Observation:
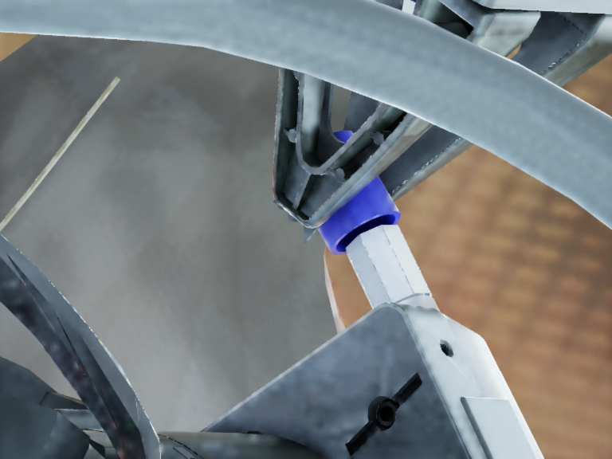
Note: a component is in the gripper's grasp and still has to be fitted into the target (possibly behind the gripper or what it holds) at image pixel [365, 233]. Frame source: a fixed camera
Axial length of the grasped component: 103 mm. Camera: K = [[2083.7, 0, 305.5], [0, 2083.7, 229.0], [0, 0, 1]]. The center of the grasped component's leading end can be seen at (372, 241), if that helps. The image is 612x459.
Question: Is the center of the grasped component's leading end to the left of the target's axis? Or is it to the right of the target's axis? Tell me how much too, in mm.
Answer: right, 0.5 mm
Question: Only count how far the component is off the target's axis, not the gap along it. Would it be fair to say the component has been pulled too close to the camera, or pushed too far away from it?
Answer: pushed
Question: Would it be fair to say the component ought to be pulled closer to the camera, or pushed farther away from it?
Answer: pulled
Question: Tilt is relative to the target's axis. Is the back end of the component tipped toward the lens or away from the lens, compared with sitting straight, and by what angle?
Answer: Toward the lens, 7.7°
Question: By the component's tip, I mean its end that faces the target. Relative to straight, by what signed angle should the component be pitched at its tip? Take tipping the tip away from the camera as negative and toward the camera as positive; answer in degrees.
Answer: +7.7°
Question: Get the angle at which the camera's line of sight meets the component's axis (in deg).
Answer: 66.6°
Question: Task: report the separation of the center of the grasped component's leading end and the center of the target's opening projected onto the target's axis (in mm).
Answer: 2.0 mm
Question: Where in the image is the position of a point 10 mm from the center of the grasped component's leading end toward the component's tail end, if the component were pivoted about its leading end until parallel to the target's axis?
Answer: (394, 278)
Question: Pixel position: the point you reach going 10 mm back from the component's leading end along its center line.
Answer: (390, 278)
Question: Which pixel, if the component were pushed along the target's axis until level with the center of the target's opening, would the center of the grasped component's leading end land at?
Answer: (368, 233)
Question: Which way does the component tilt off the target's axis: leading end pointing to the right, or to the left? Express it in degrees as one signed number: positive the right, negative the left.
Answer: 3.3
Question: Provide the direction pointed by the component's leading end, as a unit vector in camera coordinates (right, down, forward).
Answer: [-0.39, -0.82, 0.42]
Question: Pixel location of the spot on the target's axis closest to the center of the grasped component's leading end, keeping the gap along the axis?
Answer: (369, 240)
